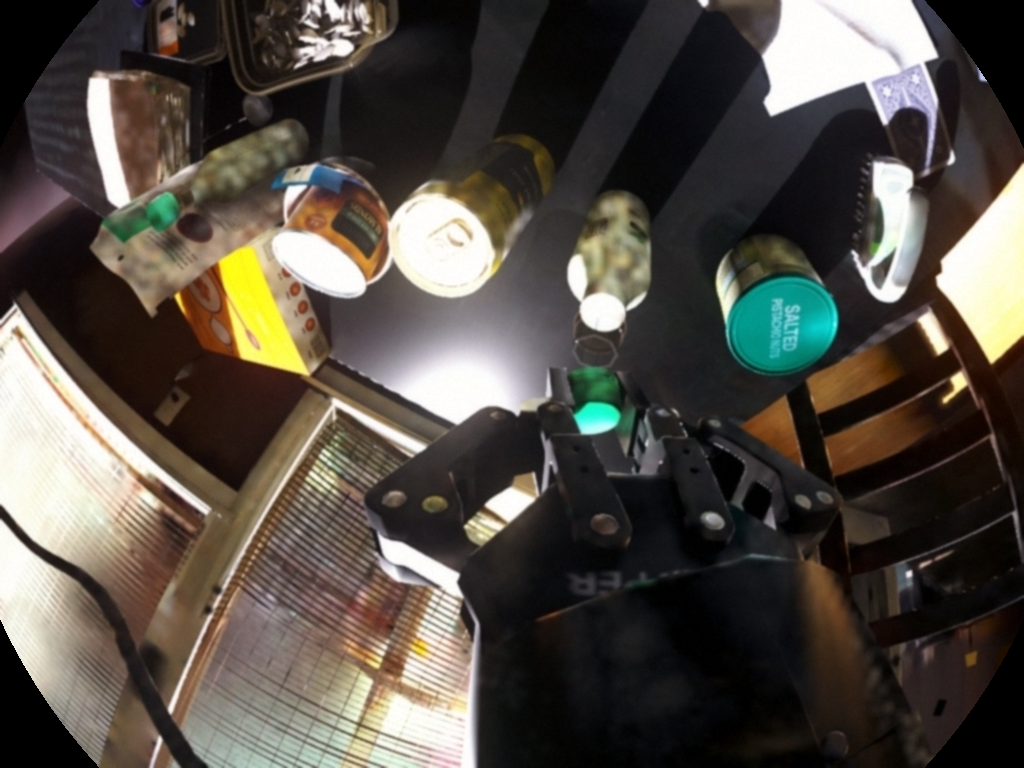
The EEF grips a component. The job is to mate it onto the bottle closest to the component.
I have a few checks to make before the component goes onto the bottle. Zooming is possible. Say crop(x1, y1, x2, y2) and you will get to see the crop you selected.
crop(520, 290, 650, 420)
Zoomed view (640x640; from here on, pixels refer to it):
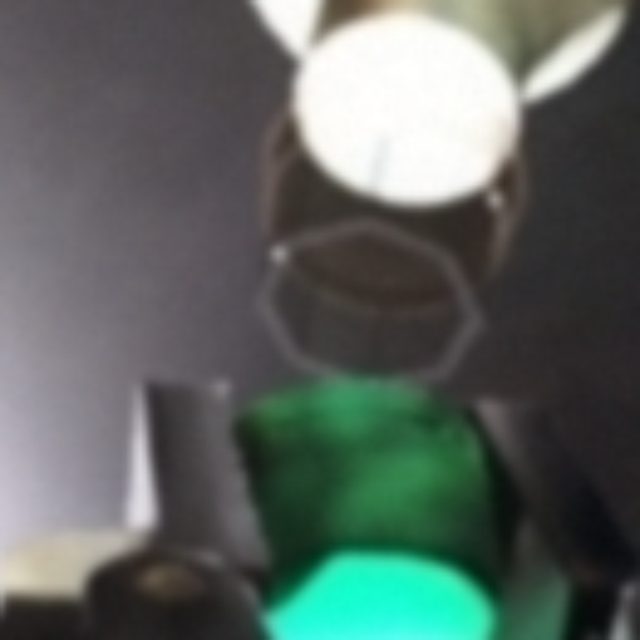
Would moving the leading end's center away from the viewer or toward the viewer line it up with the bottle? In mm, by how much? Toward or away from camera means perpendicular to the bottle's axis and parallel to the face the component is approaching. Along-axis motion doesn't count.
Toward, 11 mm
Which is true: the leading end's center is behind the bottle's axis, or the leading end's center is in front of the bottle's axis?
Behind
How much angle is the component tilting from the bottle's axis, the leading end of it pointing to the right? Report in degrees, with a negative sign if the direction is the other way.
-13
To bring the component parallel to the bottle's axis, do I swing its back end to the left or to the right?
Left
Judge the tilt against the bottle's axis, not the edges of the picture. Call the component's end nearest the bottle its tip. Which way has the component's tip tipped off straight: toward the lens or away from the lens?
Toward the lens, by 4°.
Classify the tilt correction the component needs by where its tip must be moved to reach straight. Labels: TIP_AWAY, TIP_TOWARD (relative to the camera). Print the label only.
TIP_AWAY
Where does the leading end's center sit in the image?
(343, 471)
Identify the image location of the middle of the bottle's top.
(366, 308)
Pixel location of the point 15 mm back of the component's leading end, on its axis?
(356, 609)
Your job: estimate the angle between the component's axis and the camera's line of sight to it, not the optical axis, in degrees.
52°
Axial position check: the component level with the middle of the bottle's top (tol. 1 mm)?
No
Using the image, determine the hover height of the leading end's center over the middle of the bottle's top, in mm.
10 mm
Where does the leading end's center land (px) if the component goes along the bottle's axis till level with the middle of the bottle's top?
(359, 395)
